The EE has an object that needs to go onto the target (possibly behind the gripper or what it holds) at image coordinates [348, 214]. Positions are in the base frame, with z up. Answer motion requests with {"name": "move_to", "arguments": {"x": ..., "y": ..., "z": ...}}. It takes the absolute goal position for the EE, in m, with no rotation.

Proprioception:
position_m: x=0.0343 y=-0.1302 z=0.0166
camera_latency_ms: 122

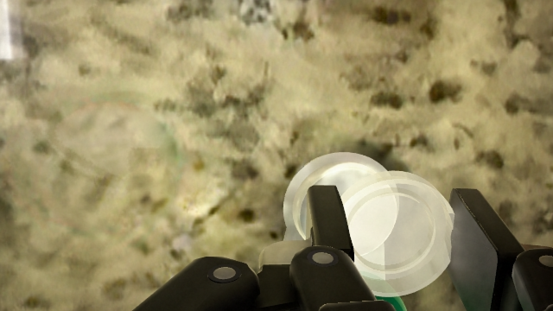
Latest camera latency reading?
122 ms
